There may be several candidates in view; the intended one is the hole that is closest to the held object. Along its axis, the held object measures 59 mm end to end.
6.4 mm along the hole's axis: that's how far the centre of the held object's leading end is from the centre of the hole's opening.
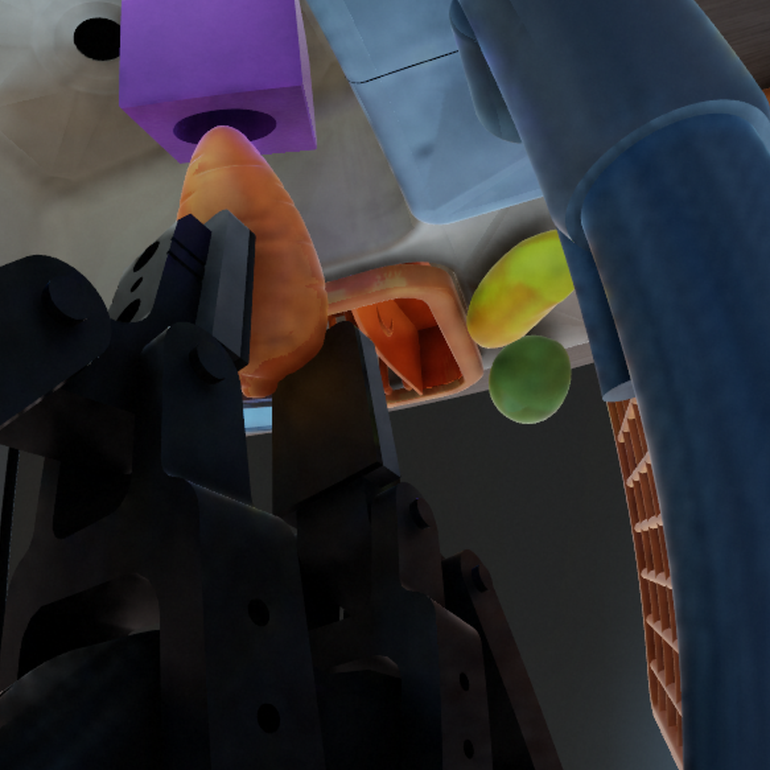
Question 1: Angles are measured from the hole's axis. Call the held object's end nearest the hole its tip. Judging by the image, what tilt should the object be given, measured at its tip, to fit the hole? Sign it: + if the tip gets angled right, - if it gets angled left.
6°
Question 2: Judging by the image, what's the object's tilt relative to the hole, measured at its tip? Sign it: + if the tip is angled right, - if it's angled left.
-6°
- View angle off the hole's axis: 70°
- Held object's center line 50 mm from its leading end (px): (257, 352)
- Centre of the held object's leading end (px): (222, 129)
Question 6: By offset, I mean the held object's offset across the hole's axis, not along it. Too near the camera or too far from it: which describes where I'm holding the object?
Too near the camera.
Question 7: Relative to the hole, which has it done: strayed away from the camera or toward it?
toward
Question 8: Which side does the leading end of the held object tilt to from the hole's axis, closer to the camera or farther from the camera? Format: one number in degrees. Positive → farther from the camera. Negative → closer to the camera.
+7
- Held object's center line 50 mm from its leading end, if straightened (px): (233, 355)
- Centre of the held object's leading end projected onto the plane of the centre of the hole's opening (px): (221, 102)
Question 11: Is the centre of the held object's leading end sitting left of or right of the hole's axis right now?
Left
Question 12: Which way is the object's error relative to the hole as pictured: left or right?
Left
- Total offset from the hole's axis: 17.6 mm
